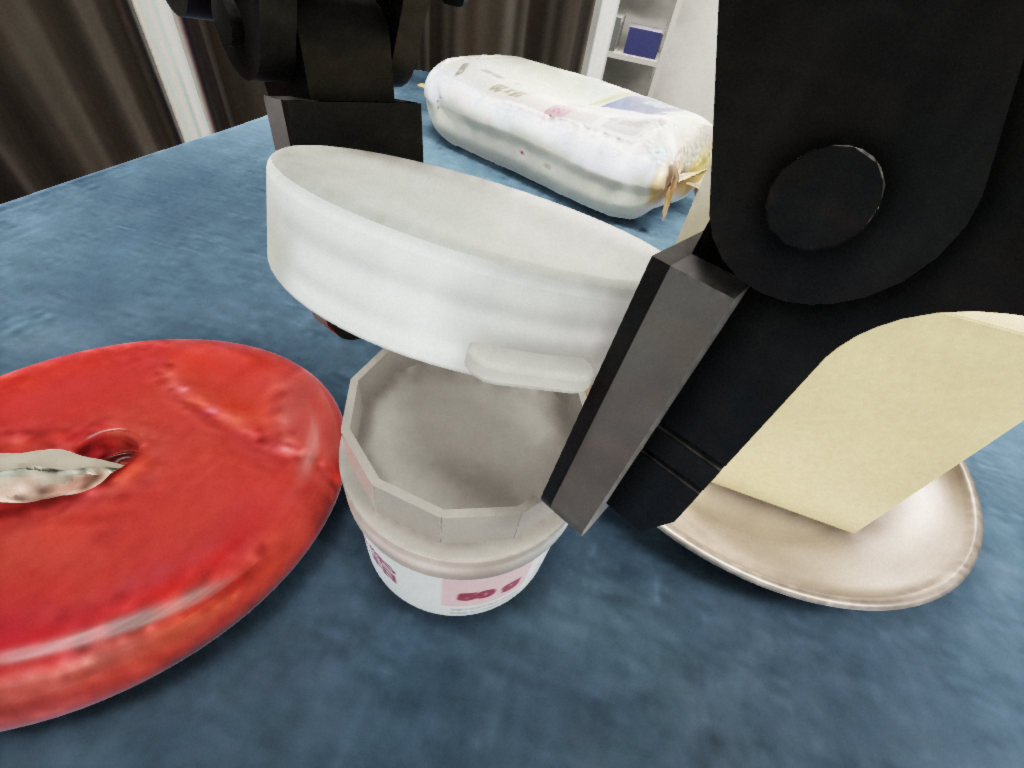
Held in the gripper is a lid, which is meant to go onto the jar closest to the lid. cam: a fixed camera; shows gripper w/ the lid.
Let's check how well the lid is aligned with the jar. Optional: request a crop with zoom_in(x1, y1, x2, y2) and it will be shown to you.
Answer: zoom_in(200, 90, 720, 610)
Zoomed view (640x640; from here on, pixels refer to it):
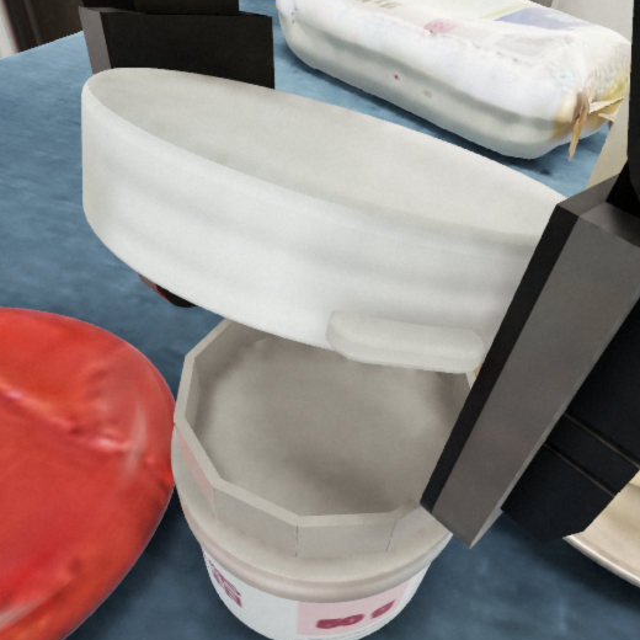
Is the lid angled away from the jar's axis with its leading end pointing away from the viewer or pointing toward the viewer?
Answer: toward
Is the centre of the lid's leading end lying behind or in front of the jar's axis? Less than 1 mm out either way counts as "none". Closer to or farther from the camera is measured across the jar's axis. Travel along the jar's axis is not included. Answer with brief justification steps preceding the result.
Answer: Leading end at (341, 239), jar at (336, 384)
Gap along the axis ≈ 25.2 mm
Pushed straight on, it lands at (328, 382)
Its miss has a component of 1.3 px away from the viewer
Scale that way ≈ 4.95 px/mm
Offset = 1.3 / 4.95 = 0.3 mm
Answer: none
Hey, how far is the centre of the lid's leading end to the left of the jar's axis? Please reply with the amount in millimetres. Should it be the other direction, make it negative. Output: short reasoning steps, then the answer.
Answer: Leading end at (341, 239), jar at (336, 384)
Gap along the axis ≈ 25.2 mm
Pushed straight on, it lands at (328, 382)
Its miss has a component of 8.2 px to the left
Scale that way ≈ 6.65 px/mm
Offset = 8.2 / 6.65 = 1.2 mm
Answer: 1.2
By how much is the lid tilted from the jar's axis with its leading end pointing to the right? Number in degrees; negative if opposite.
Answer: -8
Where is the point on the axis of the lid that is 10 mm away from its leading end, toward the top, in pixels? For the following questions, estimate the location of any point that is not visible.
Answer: (363, 151)
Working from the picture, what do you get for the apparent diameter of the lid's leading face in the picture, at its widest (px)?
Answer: 485
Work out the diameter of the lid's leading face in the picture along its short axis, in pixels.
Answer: 166
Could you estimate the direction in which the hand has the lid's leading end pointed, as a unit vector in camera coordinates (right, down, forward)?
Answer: [-0.27, 0.82, 0.49]
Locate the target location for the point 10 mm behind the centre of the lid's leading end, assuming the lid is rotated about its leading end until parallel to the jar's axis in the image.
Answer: (349, 155)
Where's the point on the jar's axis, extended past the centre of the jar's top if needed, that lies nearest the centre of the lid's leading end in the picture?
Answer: (352, 241)
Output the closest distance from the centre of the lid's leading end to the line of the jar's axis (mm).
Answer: 1.3
